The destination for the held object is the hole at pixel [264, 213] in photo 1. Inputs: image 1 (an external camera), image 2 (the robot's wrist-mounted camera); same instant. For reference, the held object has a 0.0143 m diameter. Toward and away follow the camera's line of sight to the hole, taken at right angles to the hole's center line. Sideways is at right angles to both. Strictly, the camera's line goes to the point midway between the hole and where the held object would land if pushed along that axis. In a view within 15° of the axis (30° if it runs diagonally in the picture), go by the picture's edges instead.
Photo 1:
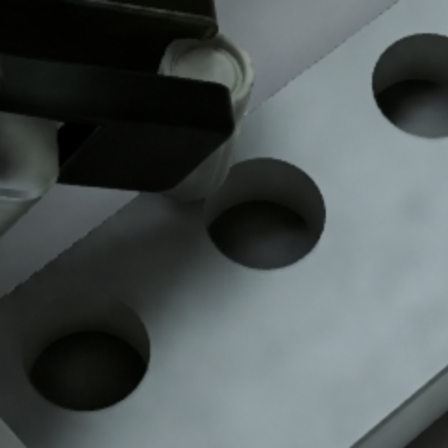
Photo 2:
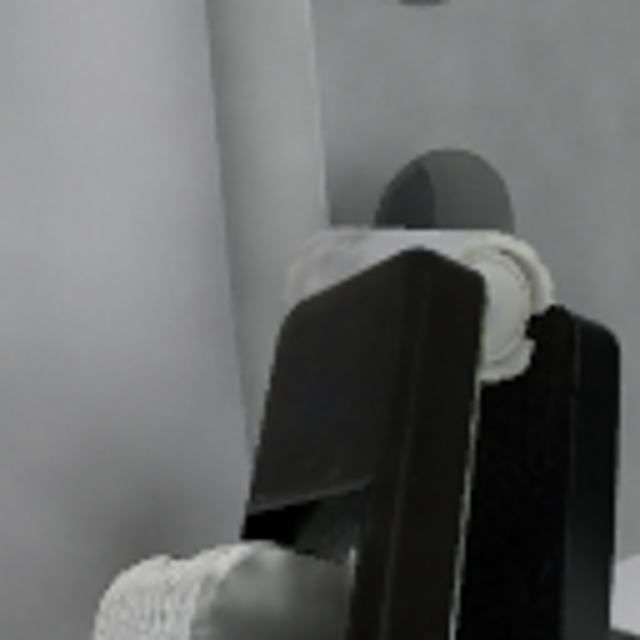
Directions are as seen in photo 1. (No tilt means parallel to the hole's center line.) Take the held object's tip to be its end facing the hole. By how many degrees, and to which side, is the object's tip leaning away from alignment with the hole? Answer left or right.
7 degrees, left
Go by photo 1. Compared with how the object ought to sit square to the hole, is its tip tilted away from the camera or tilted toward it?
Toward it
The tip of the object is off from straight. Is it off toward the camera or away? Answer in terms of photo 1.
toward
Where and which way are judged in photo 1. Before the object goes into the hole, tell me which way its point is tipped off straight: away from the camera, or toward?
Toward
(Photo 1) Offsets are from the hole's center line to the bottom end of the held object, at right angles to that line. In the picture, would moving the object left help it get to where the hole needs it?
No
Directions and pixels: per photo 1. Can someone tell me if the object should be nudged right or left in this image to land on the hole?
It should be nudged right.
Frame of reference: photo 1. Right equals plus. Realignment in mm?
12.9 mm
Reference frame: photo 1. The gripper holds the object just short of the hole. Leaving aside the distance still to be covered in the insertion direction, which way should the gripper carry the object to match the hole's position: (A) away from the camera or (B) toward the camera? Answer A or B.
B
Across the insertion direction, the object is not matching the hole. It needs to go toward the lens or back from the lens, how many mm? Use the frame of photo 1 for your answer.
Toward the lens, 7.3 mm.
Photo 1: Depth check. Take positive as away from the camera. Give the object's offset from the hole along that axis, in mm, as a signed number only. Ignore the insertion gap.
+7.3
